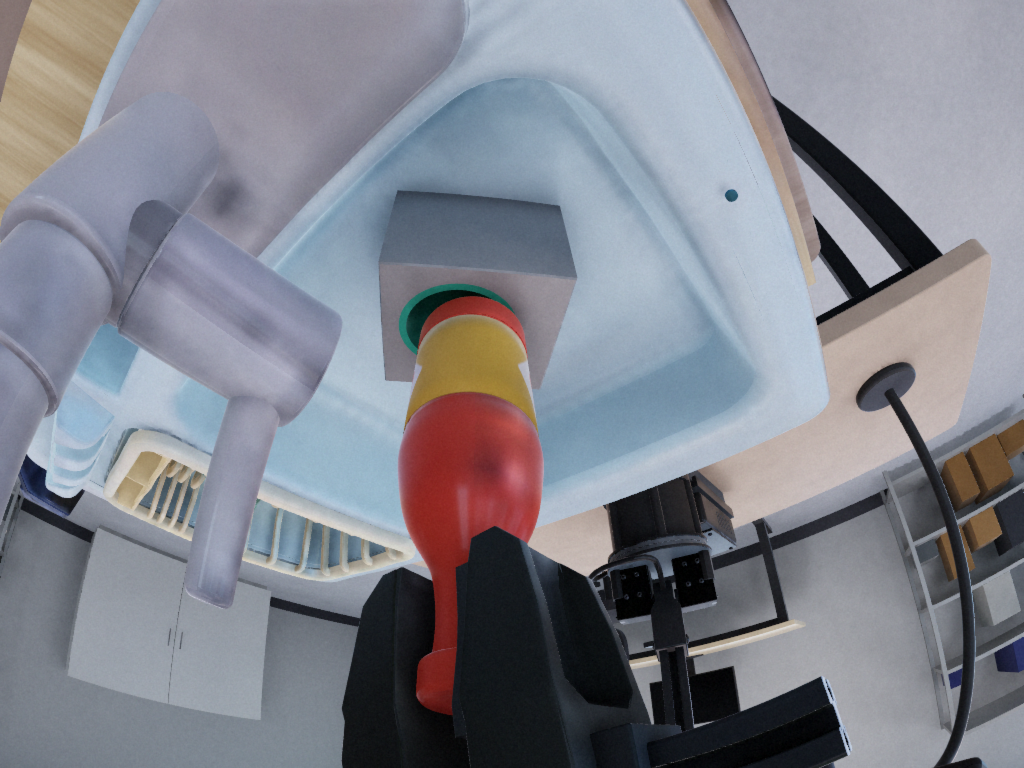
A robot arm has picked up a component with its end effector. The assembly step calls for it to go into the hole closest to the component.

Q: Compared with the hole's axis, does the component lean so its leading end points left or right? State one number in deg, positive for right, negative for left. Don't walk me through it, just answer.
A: +1
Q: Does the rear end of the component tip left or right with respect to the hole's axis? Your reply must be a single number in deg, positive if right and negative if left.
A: -1
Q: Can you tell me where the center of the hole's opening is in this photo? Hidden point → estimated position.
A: (458, 329)
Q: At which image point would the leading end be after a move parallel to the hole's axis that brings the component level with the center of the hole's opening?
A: (472, 328)
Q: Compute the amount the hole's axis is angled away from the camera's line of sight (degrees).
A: 46 deg
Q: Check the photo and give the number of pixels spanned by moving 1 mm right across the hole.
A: 3.1
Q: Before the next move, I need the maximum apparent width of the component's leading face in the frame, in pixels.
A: 103 px
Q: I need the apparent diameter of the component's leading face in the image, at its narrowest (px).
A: 88 px
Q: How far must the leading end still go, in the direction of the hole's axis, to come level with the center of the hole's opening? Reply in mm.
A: 5 mm
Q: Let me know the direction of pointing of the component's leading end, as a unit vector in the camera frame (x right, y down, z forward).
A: [-0.06, -0.60, 0.80]
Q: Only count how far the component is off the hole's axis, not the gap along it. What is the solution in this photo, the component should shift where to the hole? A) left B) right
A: A
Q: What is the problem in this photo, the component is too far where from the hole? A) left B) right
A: B
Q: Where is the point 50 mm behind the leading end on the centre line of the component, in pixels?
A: (470, 452)
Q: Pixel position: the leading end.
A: (472, 341)
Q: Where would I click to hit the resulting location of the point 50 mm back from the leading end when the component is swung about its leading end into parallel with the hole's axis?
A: (473, 484)
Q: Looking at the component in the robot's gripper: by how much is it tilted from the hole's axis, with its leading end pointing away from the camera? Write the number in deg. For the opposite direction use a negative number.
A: +15
